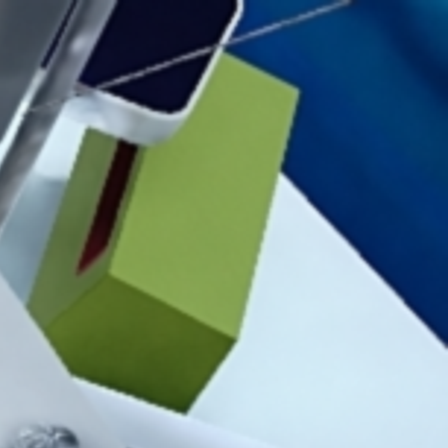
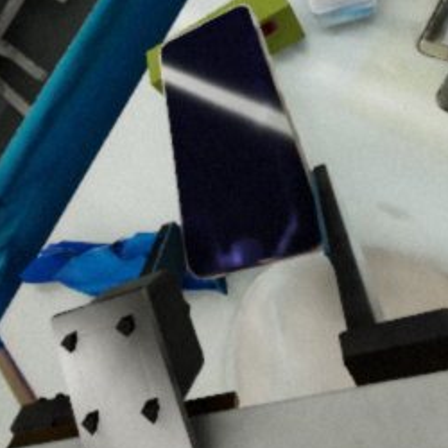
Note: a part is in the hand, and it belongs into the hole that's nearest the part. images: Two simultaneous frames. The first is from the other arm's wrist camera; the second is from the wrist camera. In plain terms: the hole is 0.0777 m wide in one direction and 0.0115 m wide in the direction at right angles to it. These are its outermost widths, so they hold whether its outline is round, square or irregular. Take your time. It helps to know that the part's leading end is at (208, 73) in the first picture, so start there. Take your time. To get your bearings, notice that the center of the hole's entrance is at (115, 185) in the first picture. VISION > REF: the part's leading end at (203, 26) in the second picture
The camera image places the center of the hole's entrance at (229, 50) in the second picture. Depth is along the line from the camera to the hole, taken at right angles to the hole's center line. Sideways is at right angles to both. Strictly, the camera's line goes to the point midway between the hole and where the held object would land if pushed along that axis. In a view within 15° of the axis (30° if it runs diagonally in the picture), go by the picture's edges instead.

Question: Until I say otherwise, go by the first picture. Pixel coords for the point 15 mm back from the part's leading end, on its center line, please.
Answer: (157, 54)

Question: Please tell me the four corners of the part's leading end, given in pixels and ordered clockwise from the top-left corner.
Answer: (249, 2), (189, 118), (165, 147), (225, 32)

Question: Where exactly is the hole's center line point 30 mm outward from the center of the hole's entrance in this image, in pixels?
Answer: (29, 141)

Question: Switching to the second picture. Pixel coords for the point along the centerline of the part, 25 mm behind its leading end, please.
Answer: (209, 53)

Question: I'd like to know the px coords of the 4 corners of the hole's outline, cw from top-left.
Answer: (185, 69), (269, 21), (275, 30), (192, 77)

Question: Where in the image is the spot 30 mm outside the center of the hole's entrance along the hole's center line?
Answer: (239, 75)

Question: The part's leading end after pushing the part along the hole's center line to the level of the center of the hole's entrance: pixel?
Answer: (202, 23)

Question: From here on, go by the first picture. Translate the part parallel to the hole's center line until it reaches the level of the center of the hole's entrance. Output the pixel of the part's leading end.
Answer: (221, 80)

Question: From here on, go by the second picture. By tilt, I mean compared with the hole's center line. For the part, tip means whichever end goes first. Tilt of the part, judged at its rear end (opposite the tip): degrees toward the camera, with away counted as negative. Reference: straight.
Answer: -10°

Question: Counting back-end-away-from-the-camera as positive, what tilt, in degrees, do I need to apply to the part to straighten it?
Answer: -10 degrees

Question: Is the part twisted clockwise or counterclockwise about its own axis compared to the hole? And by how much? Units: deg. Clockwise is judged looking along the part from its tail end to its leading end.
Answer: 0°

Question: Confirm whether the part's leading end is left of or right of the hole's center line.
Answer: left

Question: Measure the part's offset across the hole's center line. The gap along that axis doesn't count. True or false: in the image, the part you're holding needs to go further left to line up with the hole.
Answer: False

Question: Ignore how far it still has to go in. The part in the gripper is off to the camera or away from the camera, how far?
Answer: To the camera, 35.5 mm.

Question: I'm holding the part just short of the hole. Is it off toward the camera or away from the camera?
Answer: It's off toward the camera.

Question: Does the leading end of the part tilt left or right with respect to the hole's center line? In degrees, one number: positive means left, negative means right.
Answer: -4

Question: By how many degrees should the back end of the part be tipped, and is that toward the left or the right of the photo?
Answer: 4°, toward the right.

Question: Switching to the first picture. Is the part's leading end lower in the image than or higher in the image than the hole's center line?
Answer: higher

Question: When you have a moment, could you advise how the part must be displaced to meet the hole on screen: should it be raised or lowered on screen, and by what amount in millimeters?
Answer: Lowered, 34.8 mm

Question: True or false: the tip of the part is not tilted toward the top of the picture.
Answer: False
